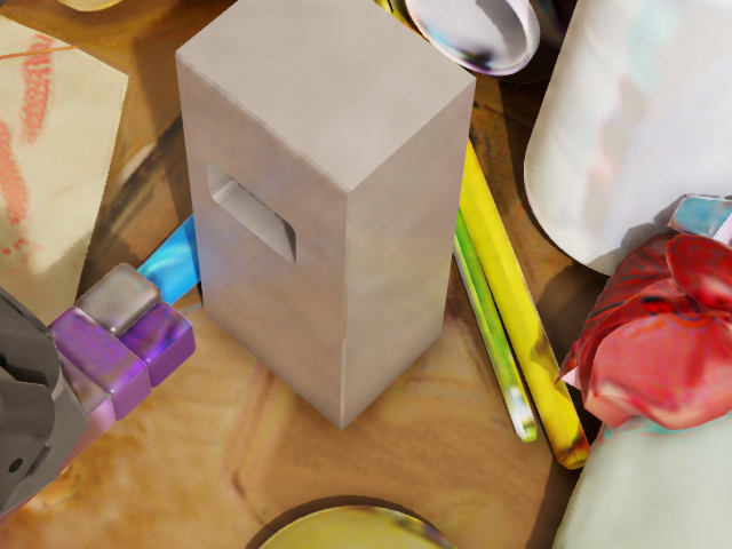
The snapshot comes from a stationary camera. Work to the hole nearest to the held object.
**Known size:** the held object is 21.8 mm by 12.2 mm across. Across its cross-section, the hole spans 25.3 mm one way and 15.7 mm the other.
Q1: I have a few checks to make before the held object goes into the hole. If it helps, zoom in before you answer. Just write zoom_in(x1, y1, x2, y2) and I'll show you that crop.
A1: zoom_in(0, 140, 330, 470)
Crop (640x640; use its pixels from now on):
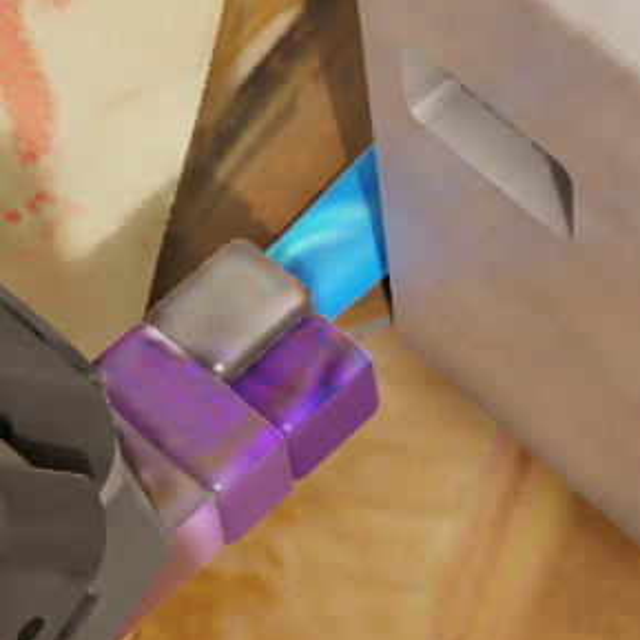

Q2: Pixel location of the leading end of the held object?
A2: (316, 313)

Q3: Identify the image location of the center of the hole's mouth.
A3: (486, 141)

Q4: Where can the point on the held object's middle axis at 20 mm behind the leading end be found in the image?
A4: (174, 438)

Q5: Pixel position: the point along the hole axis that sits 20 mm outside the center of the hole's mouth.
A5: (351, 260)

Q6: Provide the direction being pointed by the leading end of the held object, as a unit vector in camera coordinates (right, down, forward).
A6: [0.67, -0.63, 0.39]

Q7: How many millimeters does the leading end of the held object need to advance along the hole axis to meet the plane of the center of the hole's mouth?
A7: 25.9 mm

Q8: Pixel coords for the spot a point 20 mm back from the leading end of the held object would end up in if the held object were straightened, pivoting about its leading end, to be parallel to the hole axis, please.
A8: (174, 439)

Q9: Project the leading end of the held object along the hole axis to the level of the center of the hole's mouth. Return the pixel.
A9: (490, 159)

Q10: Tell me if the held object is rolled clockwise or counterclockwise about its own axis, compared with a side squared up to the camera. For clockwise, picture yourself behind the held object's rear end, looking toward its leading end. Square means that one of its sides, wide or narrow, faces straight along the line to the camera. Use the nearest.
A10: Counterclockwise

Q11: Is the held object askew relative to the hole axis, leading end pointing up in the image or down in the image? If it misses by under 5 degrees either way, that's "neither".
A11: neither

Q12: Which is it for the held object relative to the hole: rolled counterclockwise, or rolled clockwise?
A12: Counterclockwise

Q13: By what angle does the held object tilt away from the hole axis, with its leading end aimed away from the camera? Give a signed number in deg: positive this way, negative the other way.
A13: 0

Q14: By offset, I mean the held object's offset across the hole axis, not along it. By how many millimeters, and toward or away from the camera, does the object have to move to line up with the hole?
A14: 2.7 mm toward the camera.
